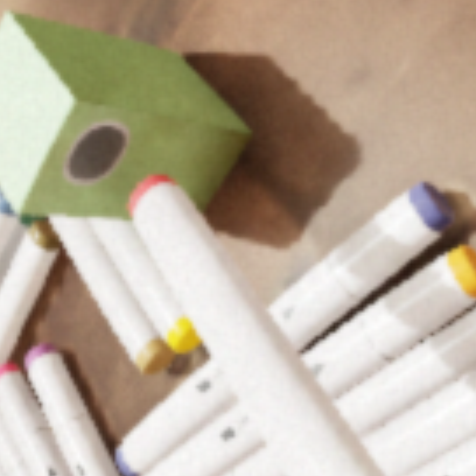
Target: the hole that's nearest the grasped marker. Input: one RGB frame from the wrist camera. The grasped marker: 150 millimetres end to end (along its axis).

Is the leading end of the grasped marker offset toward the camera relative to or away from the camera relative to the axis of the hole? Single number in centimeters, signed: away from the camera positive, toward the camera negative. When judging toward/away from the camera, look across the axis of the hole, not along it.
-0.6
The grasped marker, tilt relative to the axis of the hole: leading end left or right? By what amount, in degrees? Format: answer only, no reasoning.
right, 4°
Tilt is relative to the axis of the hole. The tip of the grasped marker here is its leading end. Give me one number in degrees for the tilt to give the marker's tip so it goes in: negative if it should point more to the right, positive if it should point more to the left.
+4°
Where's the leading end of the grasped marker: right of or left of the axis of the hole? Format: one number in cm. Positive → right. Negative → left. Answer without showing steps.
0.5
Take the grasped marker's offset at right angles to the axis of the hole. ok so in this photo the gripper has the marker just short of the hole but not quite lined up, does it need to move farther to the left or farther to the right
farther to the left
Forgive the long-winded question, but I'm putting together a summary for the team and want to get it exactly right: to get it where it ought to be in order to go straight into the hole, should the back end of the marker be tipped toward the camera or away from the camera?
Away
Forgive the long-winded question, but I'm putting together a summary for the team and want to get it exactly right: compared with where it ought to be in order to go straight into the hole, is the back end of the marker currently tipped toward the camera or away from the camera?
Toward
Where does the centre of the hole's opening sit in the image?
x=96, y=153
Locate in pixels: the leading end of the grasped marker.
x=151, y=196
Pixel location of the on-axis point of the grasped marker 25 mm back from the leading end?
x=187, y=251
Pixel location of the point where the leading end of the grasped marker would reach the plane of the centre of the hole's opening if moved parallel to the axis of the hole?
x=101, y=131
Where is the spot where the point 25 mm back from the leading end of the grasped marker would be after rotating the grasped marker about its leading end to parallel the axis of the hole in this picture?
x=199, y=257
